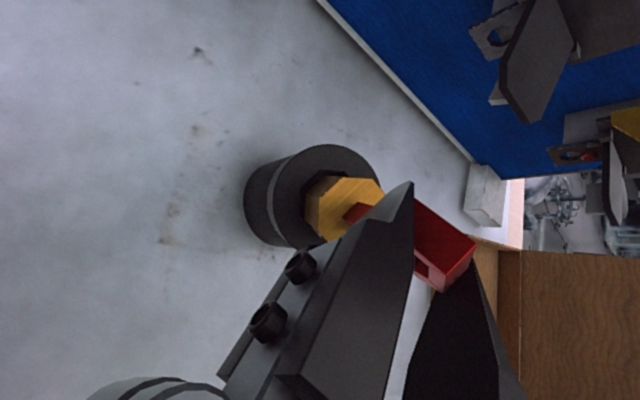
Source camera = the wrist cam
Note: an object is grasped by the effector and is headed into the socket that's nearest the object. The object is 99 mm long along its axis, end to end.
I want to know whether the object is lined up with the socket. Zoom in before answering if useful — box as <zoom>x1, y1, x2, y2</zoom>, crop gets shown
<zoom>250, 60, 550, 360</zoom>
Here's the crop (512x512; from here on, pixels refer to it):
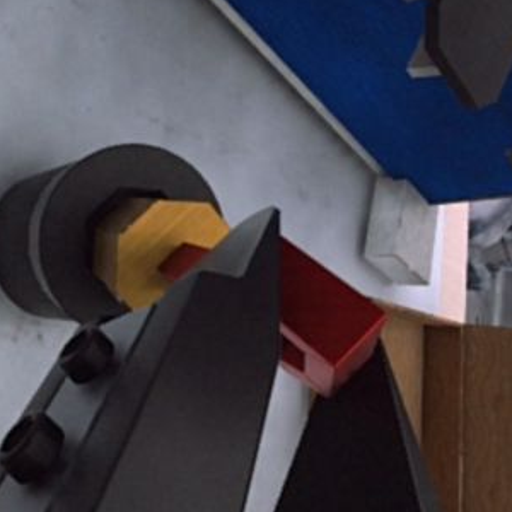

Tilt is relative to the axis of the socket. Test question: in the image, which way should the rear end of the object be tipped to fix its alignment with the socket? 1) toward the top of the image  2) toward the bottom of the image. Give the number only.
1

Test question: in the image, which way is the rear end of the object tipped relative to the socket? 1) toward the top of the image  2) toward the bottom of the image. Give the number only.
2

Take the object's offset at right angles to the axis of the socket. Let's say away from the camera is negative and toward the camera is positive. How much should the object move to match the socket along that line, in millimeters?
+3 mm

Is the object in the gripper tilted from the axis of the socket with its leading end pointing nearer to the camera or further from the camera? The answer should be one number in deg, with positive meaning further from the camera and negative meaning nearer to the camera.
+3.1

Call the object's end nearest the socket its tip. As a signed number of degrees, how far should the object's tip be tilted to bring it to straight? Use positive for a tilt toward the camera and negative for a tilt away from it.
+3.1°

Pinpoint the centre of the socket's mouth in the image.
x=137, y=242

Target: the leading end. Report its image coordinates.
x=145, y=252

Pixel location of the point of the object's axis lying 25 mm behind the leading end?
x=171, y=262

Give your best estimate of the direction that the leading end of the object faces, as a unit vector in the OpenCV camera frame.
[-0.22, -0.09, 0.97]

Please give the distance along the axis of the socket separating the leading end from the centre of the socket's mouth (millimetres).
2 mm

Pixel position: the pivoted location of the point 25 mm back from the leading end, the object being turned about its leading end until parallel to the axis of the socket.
x=177, y=257

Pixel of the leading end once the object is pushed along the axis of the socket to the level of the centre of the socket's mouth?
x=144, y=251
